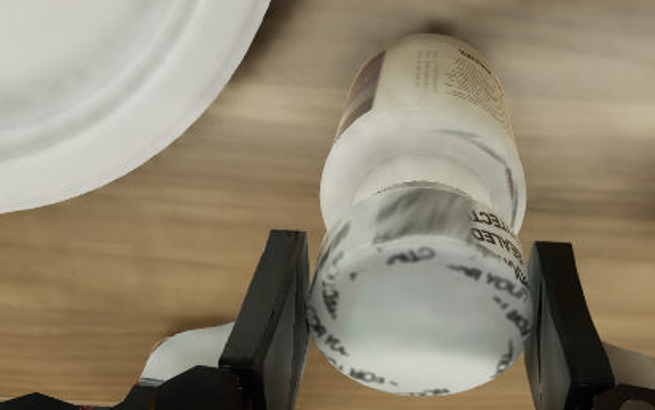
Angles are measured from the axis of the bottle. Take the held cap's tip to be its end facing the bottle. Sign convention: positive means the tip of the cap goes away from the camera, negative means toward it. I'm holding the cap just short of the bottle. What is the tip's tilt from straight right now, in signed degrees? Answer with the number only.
-9

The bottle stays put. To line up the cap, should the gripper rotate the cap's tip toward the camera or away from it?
Rotate the tip 9° away from the camera.

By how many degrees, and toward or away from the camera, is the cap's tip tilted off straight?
9 degrees, toward the camera.
